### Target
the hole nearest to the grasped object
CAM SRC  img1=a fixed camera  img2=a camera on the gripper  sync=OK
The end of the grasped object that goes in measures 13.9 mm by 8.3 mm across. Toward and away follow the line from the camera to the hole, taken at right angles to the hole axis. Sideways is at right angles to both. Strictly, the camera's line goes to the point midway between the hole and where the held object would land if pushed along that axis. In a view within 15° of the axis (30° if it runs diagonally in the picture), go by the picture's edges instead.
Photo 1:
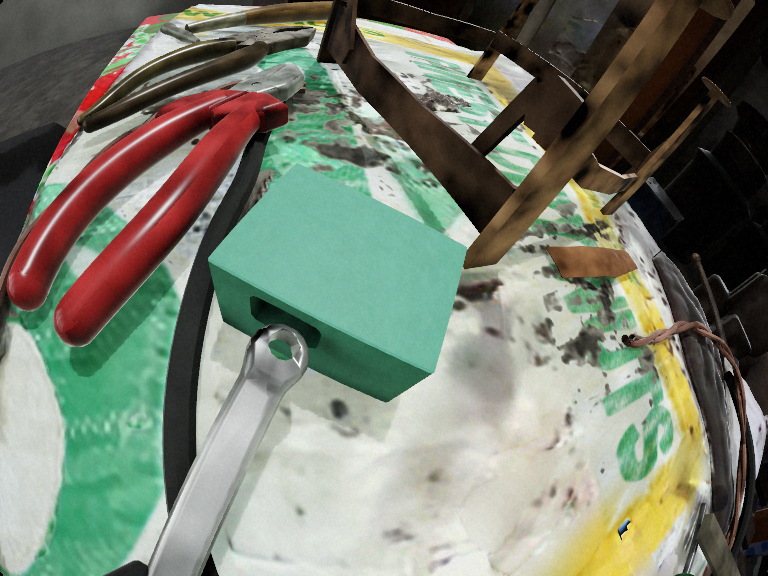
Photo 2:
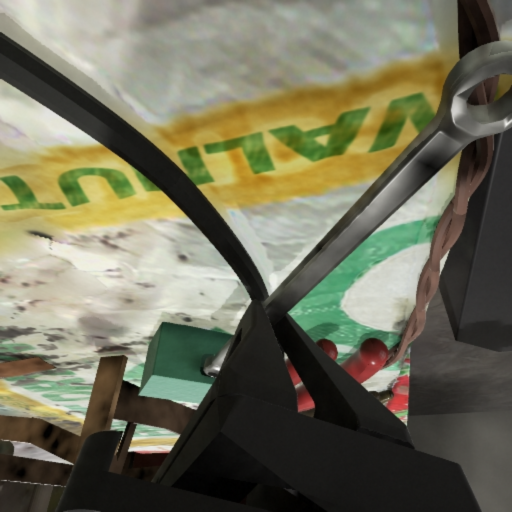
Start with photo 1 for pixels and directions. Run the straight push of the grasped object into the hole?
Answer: Not yet. Roll the grasped object 10° anticlockwise, as seen from its rear end. Shift the grasped object 0.0024 m to the left and 0.0044 m away from the viewer. Then slide it straight in.
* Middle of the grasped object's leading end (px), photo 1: (290, 331)
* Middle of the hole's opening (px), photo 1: (283, 323)
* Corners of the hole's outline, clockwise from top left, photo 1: (249, 292), (323, 330), (315, 351), (251, 317)
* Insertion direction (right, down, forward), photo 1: [0.33, -0.74, 0.59]
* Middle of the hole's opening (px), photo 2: (216, 366)
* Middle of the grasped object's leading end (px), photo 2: (212, 371)
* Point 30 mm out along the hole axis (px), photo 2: (235, 348)
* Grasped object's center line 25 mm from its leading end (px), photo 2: (227, 355)
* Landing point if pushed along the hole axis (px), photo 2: (211, 372)
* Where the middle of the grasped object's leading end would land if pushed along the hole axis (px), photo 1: (295, 322)

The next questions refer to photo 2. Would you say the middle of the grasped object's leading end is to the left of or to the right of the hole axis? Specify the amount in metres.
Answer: 0.0031 m left
